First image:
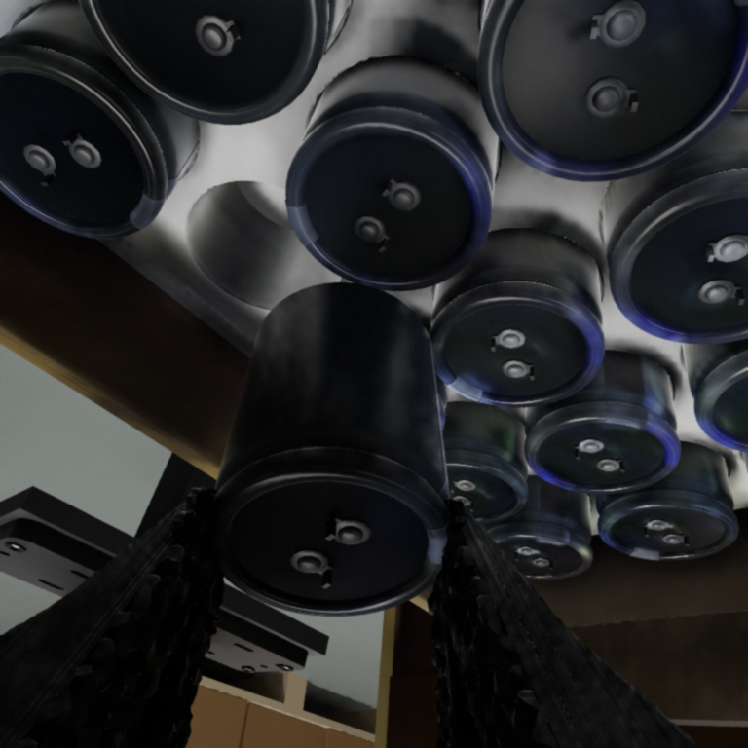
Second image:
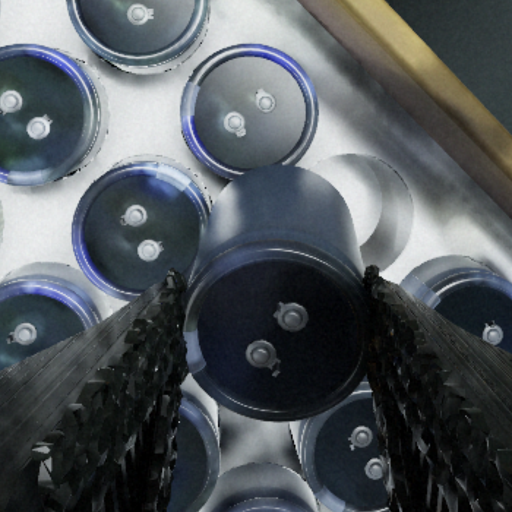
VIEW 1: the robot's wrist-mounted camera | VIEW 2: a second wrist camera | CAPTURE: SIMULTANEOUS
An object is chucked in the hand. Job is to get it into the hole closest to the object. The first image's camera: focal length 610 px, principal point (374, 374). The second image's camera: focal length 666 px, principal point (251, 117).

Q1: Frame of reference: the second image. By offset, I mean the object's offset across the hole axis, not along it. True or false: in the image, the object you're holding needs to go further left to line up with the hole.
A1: False
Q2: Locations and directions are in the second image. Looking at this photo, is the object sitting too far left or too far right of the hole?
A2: It's sitting too far left.
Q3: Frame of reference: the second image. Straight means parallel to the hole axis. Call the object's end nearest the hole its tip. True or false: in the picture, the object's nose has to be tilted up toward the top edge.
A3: False
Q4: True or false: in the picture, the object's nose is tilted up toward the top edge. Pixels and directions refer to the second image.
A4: True
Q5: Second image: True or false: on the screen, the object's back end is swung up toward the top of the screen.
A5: False
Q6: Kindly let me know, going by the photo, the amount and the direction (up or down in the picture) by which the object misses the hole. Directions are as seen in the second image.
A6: Up, 1.0 mm
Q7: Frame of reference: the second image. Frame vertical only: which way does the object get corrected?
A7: Toward the bottom
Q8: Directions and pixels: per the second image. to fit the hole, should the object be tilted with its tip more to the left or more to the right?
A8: left
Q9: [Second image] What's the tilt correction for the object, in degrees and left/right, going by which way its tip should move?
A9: 8° left
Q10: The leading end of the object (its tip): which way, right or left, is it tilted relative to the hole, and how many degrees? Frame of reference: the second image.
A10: Right, 8°
